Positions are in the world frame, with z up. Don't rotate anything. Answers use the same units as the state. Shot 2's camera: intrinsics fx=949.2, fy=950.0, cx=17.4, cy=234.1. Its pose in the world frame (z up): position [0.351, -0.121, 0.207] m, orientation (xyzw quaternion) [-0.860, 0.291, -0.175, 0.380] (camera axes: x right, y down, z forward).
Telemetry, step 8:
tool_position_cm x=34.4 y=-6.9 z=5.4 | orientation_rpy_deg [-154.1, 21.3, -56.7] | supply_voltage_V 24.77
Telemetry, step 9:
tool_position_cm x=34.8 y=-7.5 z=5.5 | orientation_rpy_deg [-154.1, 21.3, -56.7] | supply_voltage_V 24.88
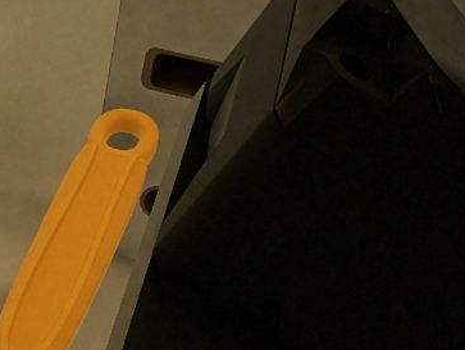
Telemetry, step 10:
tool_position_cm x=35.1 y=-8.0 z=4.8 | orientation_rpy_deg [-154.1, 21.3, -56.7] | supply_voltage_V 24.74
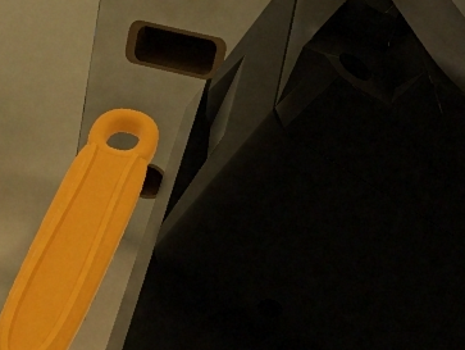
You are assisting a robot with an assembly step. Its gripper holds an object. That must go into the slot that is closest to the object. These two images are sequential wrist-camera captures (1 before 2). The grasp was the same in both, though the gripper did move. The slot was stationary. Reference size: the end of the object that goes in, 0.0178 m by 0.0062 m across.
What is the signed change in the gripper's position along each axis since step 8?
x=0.7 y=-1.1 z=-0.6
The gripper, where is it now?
x=35.1 y=-8.0 z=4.8
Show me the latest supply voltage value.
24.74 V
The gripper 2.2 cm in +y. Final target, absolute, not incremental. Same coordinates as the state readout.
x=35.1 y=-5.8 z=4.8
